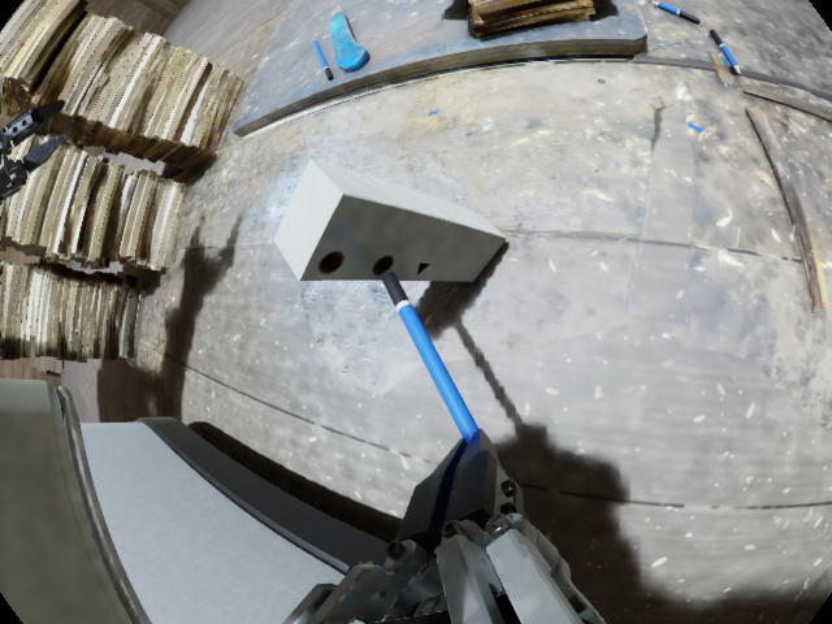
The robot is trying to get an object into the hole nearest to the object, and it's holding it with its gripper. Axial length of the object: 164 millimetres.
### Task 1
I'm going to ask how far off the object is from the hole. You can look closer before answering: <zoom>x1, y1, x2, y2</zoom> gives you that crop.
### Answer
<zoom>340, 210, 470, 340</zoom>
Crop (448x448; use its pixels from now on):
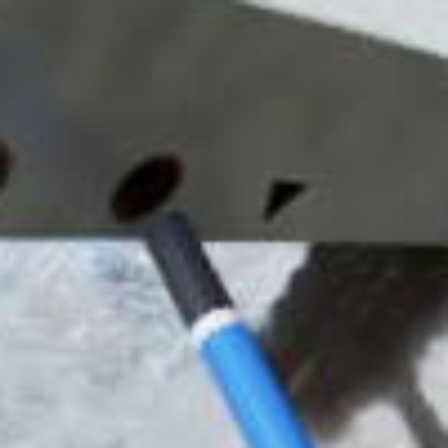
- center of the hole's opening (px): x=146, y=188
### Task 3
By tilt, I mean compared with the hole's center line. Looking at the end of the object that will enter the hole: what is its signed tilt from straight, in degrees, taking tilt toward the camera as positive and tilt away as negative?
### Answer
-5°
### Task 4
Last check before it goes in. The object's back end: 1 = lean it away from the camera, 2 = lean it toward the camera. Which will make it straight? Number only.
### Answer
1
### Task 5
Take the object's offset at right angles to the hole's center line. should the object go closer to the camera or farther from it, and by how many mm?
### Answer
closer to the camera, 6 mm
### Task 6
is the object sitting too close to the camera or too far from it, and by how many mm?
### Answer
too far from the camera, 6 mm
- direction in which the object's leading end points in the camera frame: [-0.42, -0.78, 0.47]
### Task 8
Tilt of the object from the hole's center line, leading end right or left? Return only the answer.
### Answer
right
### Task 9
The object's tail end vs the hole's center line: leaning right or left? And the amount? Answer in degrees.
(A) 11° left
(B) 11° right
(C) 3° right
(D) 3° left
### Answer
A
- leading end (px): x=160, y=221
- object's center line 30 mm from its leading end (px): x=245, y=383
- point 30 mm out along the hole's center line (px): x=272, y=333
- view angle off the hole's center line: 57°
